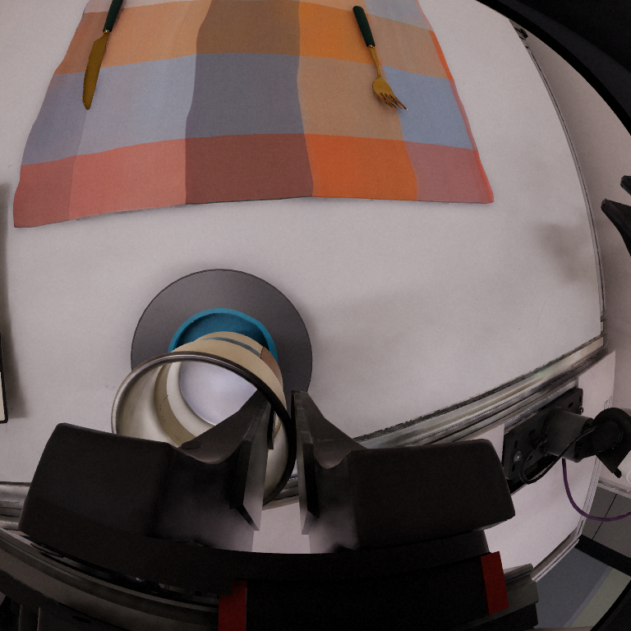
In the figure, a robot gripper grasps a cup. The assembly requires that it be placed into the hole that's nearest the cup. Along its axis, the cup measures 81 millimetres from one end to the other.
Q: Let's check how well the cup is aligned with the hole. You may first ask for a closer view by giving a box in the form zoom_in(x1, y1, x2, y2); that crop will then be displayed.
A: zoom_in(130, 250, 350, 470)
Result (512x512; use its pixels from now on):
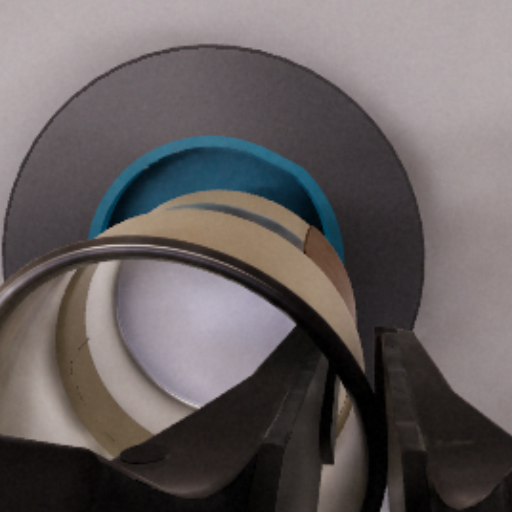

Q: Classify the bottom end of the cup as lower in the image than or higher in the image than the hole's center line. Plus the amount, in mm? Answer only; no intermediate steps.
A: lower, 10 mm

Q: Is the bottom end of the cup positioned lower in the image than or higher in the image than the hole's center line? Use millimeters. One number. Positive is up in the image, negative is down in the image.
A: -10

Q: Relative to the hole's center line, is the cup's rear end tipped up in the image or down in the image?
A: down

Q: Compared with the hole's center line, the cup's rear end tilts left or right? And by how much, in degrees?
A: left, 10°

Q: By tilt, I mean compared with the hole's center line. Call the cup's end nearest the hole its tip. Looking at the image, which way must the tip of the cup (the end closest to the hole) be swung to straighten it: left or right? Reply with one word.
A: left
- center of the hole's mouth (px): (212, 265)
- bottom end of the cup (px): (228, 309)
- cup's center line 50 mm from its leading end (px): (191, 386)
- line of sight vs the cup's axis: 22°
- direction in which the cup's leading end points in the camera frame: [-0.11, -0.12, 0.99]
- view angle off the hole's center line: 9°

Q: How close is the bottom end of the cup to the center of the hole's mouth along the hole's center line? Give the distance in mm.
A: Unclear from nearly end-on: roughly 4 to 27 mm. A look from the side would help.
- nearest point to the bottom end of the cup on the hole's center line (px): (211, 274)
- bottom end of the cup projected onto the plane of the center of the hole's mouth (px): (227, 298)
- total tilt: 12°
